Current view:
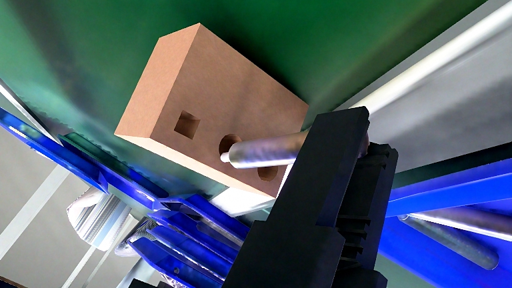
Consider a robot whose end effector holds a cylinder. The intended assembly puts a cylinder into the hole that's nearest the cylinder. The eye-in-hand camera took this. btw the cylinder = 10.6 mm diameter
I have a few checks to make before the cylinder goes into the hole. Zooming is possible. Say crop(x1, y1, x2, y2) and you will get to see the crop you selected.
crop(180, 90, 310, 220)
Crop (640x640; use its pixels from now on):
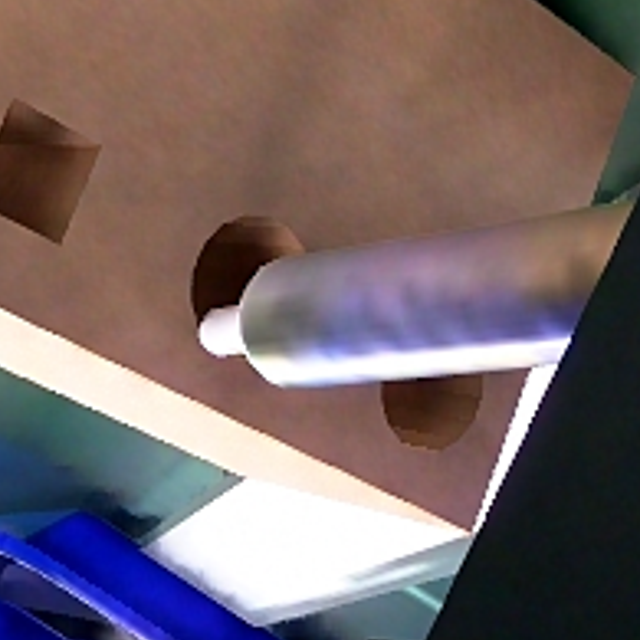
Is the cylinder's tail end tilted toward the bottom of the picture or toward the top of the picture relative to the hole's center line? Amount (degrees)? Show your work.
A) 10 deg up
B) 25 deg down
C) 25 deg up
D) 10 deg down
Leading end at [210, 333]
30 mm back along its center line: [467, 300]
If it were straight, that would be at [440, 369]
The difference has a component of 72.0 px toward the top of the picture
At about 13.65 px/mm, that's 72.0 / 13.65 = 5.3 mm
Its tail end leans asin(5.3 / 30) = 10° that way, so its leading end points toward the bottom of the picture
Answer: A
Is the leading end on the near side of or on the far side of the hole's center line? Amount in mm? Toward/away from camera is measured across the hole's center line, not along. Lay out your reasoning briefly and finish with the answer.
Leading end at [210, 333], hole at [252, 287]
Gap along the axis ≈ 2.2 mm
Pushed straight in, it lands at [196, 331]
Its miss has a component of 49.0 px to the near side
Scale that way ≈ 9.48 px/mm
Offset = 49.0 / 9.48 = 5.2 mm
Answer: 5.2 mm to the near side
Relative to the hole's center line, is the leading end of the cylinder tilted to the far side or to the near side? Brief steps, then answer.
Leading end at [210, 333]
30 mm back along its center line: [467, 300]
If it were straight, that would be at [440, 369]
The difference has a component of 22.7 px to the far side
At about 10.21 px/mm, that's 22.7 / 10.21 = 2.2 mm
Its tail end leans asin(2.2 / 30) = 4° that way, so its leading end points to the near side
Answer: Near side
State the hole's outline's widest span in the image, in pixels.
145
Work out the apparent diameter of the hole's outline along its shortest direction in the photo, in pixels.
118
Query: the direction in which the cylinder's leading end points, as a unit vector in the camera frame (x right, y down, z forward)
[-0.69, 0.11, 0.71]
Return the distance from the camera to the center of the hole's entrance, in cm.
16.4 cm
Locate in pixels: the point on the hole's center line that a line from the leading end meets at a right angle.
[266, 289]
